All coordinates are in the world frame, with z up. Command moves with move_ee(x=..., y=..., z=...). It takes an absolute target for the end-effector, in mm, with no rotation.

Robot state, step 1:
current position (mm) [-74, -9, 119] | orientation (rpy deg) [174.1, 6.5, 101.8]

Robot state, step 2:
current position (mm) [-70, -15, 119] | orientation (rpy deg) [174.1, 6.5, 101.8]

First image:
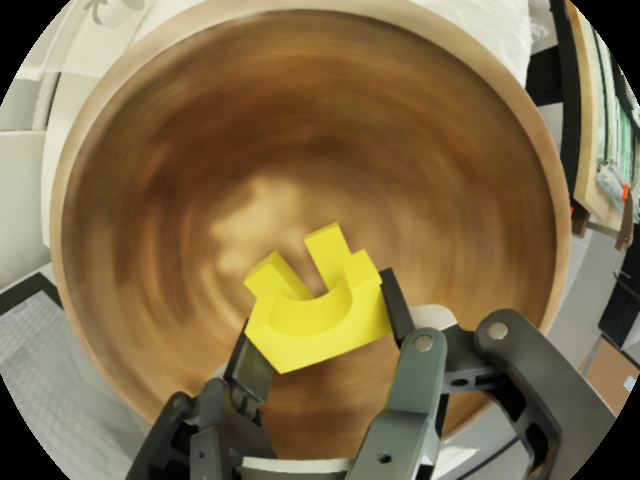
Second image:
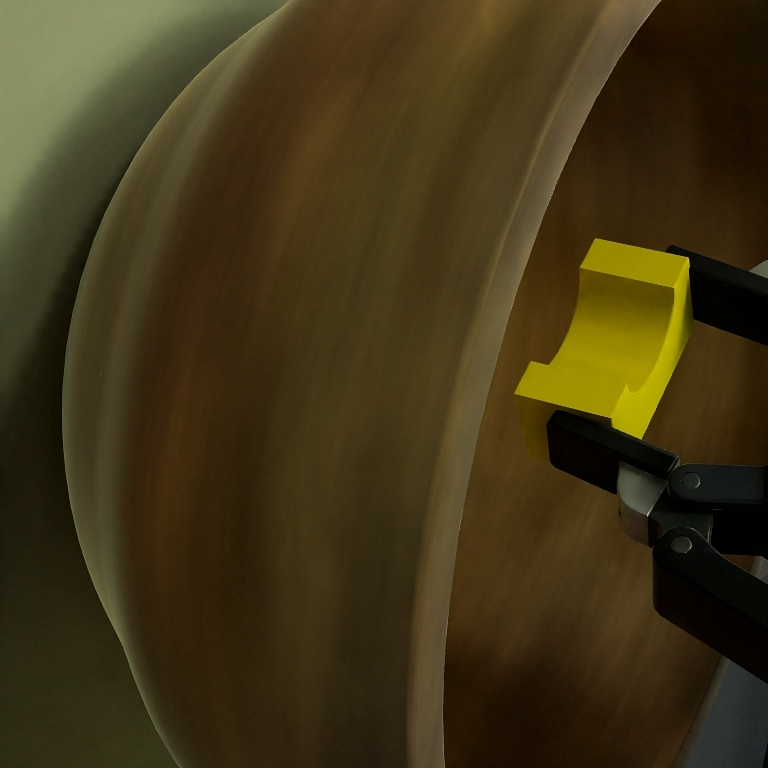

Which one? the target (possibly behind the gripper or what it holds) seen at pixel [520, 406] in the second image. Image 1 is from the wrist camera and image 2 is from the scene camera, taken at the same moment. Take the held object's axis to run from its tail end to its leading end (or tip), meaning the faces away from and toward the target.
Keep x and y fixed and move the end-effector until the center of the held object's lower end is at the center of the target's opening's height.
move_ee(x=-70, y=-15, z=112)
